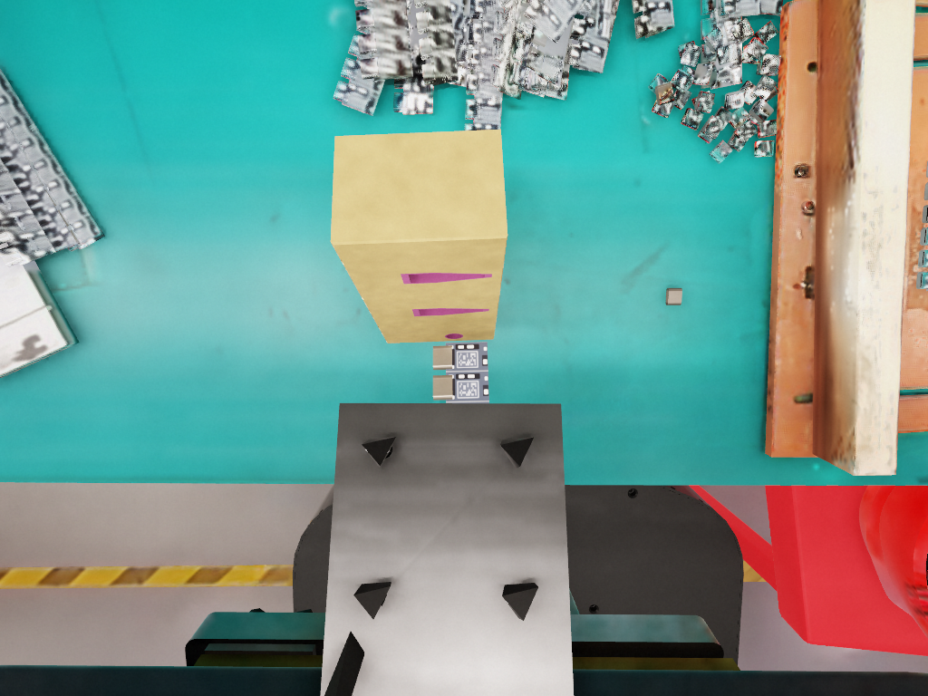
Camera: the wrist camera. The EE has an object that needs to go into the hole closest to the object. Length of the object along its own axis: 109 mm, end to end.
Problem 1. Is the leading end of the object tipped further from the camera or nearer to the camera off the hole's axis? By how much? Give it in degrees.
0°
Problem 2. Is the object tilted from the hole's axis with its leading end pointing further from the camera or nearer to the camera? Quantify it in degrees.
0°
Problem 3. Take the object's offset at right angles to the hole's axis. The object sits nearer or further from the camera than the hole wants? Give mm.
Further, 2 mm.
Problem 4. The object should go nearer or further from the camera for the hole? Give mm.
Nearer, 2 mm.
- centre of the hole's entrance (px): (451, 311)
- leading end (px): (460, 342)
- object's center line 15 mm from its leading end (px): (461, 383)
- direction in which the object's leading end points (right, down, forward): [-0.03, -0.96, 0.28]
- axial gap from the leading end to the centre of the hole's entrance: 11 mm
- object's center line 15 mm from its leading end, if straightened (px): (461, 383)
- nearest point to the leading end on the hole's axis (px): (452, 341)
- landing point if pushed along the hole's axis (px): (459, 312)
